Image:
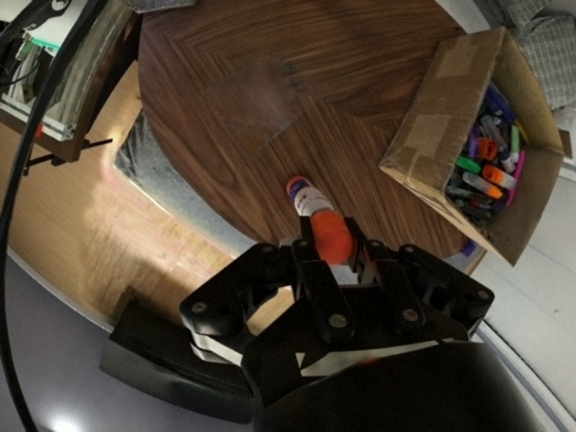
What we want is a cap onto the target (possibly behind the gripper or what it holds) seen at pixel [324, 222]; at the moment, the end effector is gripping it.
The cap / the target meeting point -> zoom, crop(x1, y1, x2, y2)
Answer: crop(270, 170, 370, 270)
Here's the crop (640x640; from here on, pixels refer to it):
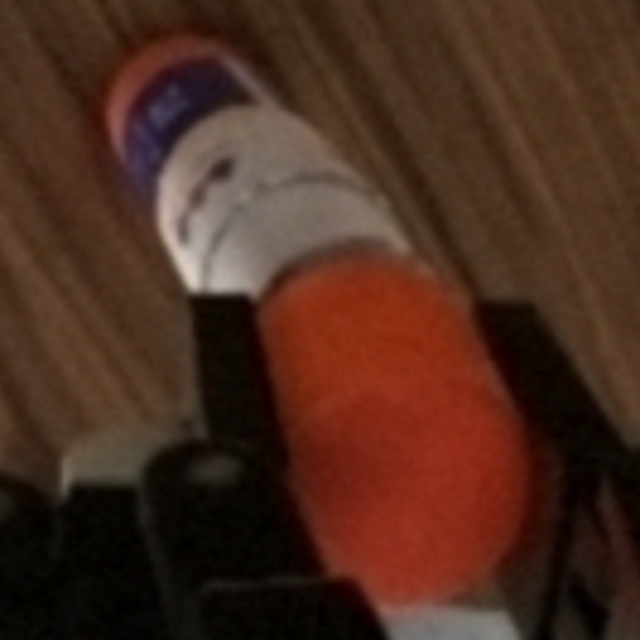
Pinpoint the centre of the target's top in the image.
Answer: (348, 336)
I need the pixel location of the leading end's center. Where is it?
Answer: (356, 373)
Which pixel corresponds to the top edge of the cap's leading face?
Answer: (365, 258)
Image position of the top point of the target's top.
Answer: (354, 234)
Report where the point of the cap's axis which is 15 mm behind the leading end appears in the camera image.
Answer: (382, 444)
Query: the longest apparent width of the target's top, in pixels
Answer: 212
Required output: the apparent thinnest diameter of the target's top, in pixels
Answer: 185
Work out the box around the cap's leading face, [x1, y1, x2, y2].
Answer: [232, 259, 478, 481]
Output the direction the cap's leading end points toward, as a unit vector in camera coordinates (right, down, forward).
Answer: [-0.04, -0.42, 0.91]
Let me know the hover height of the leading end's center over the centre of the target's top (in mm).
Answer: 8.9
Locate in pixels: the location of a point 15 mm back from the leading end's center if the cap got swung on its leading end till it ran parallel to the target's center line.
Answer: (399, 435)
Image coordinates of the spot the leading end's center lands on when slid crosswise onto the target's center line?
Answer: (371, 368)
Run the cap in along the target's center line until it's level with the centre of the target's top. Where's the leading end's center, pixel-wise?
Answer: (334, 341)
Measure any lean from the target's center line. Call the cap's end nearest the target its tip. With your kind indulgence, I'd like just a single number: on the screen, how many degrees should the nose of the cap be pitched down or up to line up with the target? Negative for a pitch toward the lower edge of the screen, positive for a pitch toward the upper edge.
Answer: -3°
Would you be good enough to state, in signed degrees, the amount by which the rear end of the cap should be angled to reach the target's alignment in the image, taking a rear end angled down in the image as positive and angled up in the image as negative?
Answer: -3°
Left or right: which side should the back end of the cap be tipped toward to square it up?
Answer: Right
